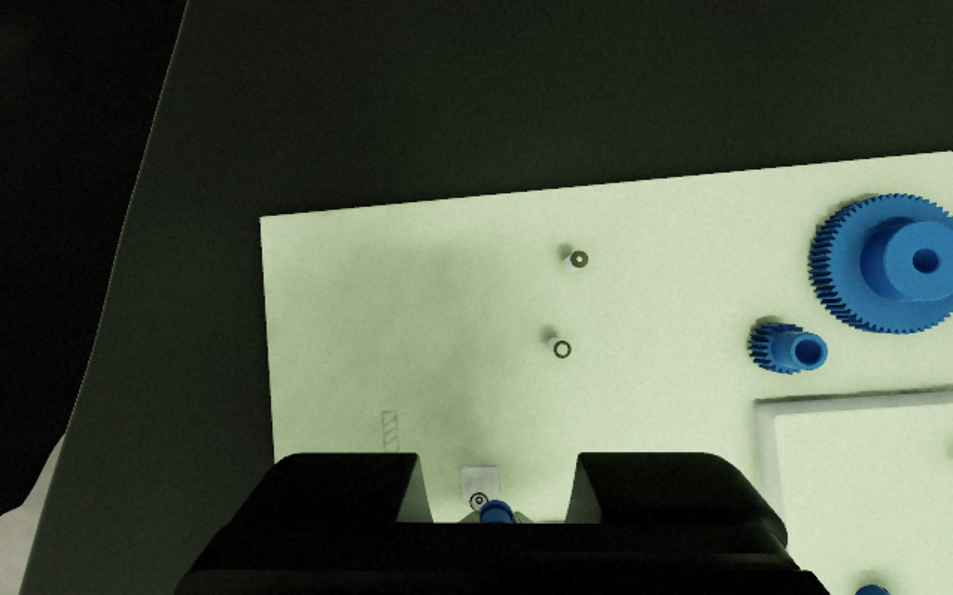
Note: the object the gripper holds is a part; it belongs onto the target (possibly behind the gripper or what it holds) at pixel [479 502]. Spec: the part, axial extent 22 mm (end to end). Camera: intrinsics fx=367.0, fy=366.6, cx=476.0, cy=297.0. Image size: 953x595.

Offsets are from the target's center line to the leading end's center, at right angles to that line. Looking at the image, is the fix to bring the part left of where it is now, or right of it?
The fix is to bring it left.

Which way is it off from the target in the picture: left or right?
Right
